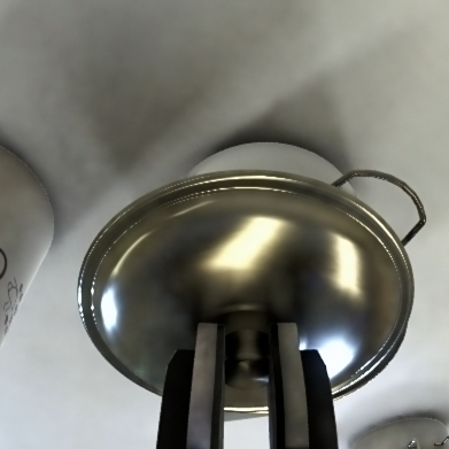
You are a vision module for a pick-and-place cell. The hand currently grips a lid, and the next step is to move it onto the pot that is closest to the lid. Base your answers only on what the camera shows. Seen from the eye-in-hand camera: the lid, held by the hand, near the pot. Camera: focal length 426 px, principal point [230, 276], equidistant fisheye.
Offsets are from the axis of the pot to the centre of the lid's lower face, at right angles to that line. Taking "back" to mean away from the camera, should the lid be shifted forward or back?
back

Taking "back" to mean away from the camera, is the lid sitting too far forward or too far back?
too far forward

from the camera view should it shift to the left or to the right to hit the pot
to the right

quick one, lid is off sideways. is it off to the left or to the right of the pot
to the left
